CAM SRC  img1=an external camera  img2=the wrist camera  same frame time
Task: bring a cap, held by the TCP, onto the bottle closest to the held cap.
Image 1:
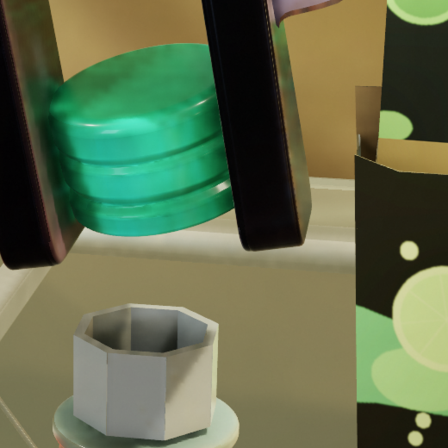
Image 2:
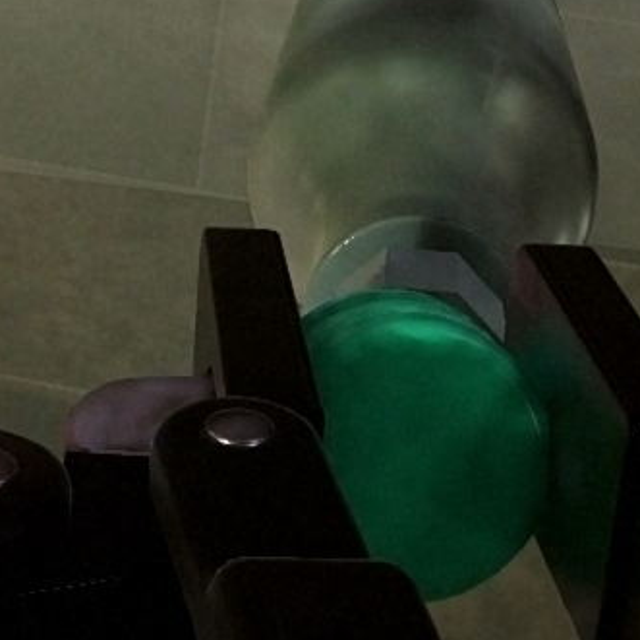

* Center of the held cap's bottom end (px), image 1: (168,189)
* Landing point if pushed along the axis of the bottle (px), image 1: (165,342)
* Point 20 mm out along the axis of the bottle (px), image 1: (149,188)
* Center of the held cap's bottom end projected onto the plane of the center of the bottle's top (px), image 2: (387,331)
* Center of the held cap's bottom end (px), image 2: (381,419)
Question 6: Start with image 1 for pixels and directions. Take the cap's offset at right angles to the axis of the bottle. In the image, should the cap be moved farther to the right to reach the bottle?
No
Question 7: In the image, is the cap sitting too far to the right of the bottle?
Yes
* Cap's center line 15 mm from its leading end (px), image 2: (414,465)
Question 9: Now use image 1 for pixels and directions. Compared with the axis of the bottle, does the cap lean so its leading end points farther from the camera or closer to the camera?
Farther
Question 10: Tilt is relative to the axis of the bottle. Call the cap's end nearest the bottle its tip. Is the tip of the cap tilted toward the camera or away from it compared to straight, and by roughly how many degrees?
Away from the camera, 10°
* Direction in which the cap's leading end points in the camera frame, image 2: [-0.07, -0.08, 0.99]
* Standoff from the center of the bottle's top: 21.2 mm
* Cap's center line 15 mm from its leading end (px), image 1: (142,84)
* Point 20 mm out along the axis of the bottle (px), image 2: (410,459)
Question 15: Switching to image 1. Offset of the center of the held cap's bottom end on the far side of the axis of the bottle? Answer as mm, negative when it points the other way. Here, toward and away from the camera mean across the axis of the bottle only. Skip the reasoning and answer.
-4.8
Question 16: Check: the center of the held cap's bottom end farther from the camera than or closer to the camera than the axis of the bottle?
Closer
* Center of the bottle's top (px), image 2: (413,372)
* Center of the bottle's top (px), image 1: (147,328)
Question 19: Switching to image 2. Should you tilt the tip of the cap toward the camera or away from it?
toward
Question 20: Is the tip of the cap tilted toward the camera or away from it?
away
